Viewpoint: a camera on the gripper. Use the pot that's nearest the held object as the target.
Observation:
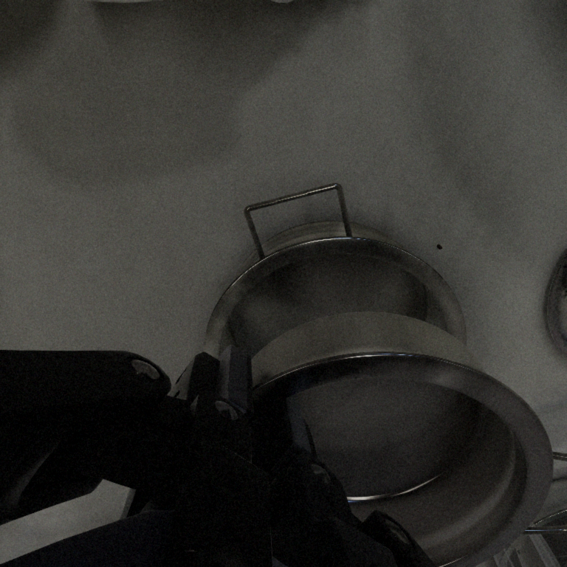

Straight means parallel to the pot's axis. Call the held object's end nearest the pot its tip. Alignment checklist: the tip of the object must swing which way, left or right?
left
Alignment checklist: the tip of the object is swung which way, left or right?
right
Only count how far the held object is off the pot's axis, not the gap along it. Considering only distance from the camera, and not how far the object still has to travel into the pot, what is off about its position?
It is too far from the camera
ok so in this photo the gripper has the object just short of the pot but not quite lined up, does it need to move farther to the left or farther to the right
farther to the left
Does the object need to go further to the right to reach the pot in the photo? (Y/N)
N
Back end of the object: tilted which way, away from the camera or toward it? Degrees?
Away from the camera, 2°
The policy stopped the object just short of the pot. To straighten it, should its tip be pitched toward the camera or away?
Its tip should be pitched away from the camera.
